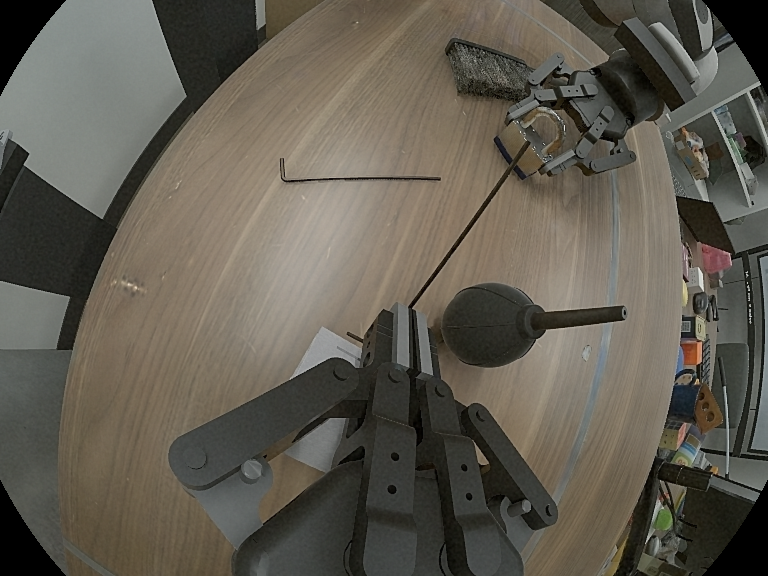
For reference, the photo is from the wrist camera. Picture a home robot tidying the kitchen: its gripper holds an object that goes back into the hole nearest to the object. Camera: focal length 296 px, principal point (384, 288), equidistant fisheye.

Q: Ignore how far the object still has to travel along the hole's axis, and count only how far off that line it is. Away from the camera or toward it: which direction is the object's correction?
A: Toward the camera.
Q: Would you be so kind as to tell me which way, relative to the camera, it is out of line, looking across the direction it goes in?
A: Away from the camera
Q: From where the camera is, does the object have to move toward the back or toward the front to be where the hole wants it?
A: front
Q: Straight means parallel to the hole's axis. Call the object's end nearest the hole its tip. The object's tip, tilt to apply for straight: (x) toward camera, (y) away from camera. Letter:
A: x
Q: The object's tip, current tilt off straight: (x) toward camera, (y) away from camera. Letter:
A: y
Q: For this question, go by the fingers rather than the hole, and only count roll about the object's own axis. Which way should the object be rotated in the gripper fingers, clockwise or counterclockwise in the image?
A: Counterclockwise
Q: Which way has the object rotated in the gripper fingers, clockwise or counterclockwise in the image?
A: Clockwise
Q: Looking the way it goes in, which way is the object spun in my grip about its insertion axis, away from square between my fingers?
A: Clockwise
